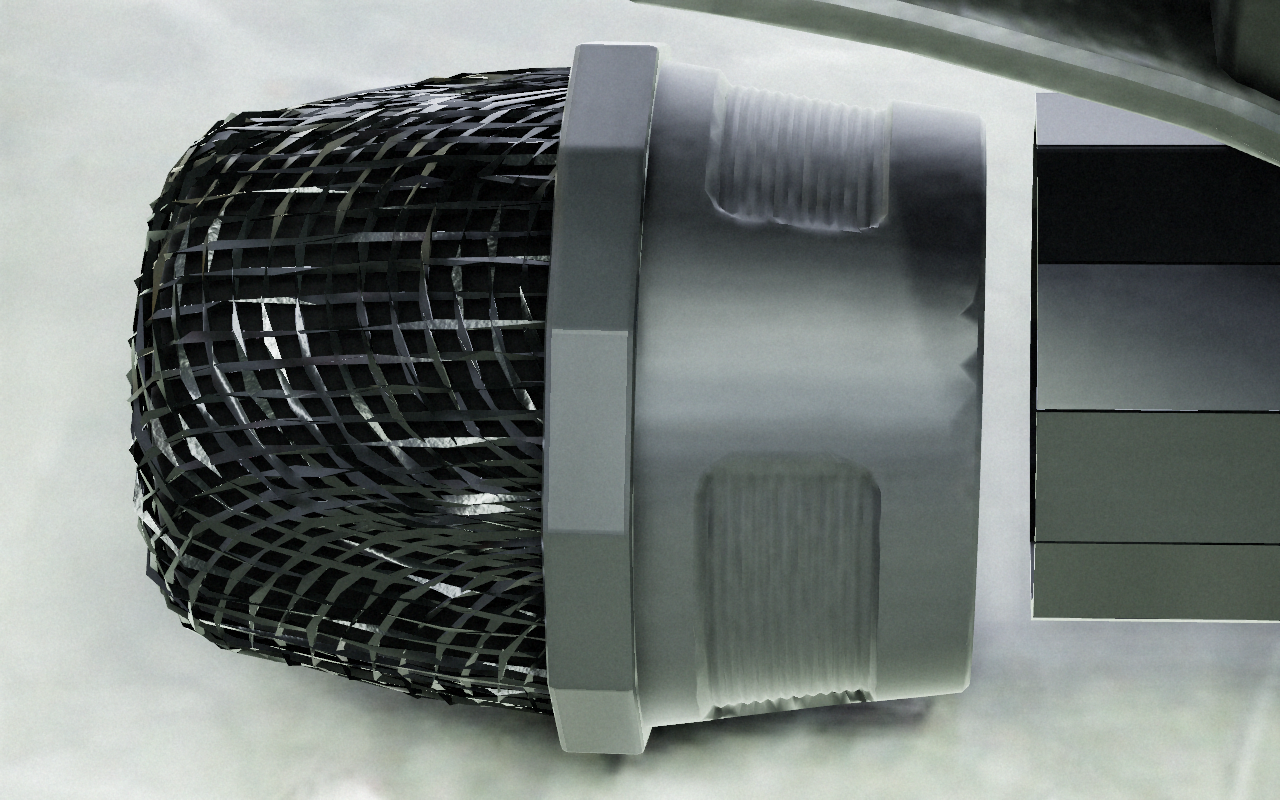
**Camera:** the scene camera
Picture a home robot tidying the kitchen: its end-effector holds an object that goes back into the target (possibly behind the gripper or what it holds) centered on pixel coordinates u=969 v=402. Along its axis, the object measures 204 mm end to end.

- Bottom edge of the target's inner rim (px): (961, 686)
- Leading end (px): (1029, 360)
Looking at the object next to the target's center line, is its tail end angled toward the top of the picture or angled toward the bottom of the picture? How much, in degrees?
Up, 2 degrees
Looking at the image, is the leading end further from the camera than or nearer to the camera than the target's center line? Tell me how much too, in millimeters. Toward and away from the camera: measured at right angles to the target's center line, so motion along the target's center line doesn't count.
Hard to tell from this view: somewhere between 6 mm nearer and 9 mm further. A closer look or another angle would help.
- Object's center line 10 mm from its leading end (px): (1171, 359)
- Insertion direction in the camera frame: [-1.00, -0.03, 0.07]
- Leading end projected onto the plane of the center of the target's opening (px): (970, 358)
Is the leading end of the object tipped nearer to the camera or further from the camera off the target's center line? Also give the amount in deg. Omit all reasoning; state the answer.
Further, 1 degree
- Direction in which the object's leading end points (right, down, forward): [-1.00, 0.01, 0.08]
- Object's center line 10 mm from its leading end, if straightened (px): (1171, 363)
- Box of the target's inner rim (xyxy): [960, 118, 978, 685]
